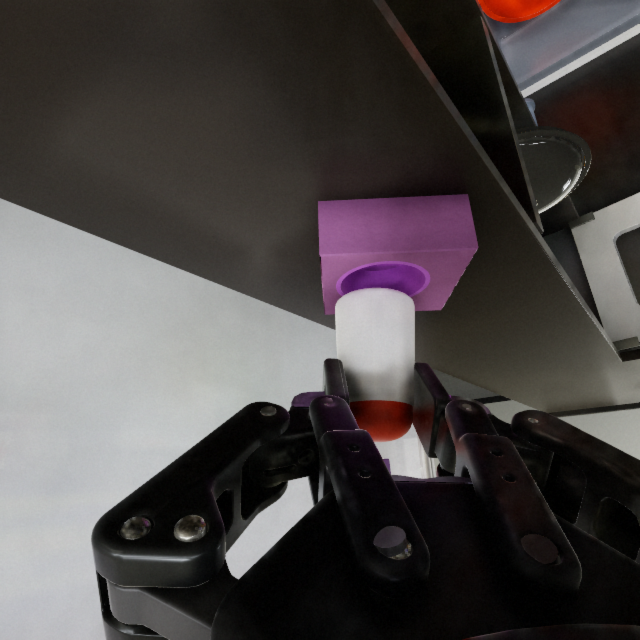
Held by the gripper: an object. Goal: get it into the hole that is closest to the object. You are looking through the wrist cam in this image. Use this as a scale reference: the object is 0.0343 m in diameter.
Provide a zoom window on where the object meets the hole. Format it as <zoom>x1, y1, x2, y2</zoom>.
<zoom>150, 190, 440, 480</zoom>
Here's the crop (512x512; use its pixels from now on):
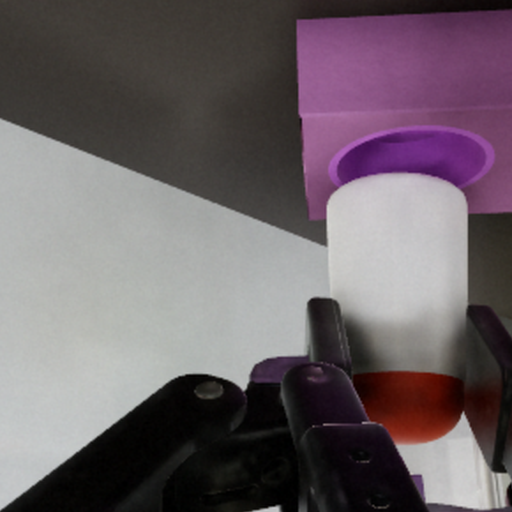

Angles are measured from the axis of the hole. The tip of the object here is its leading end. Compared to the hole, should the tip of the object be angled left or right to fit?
Left.

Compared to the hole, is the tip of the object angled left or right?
Right.

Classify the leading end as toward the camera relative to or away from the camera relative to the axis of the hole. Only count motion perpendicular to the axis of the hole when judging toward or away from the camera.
away

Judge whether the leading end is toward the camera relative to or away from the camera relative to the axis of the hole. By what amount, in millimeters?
10.4 mm away

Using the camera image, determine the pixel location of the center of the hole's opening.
(410, 167)

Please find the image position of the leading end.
(395, 199)

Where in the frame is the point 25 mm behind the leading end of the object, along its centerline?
(398, 296)

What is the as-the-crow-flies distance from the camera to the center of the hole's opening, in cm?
17.3 cm

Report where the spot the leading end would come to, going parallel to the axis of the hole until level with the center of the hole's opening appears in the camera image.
(394, 187)
